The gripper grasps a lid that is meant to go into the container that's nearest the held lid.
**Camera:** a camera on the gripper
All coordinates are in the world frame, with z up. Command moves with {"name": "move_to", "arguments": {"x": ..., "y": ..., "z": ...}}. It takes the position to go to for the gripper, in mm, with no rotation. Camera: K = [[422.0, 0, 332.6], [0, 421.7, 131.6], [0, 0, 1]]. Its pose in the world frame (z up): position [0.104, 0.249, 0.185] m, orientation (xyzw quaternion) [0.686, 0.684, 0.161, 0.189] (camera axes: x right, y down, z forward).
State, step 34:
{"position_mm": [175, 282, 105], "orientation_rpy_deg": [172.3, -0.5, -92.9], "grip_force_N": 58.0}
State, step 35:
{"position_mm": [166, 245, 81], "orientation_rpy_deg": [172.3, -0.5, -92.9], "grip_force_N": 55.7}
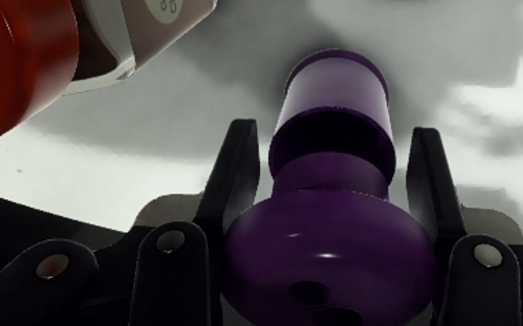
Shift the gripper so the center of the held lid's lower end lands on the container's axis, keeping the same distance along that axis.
{"name": "move_to", "arguments": {"x": 178, "y": 244, "z": 81}}

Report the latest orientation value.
[172.3, -0.5, -92.9]

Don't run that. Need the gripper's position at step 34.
[175, 282, 105]
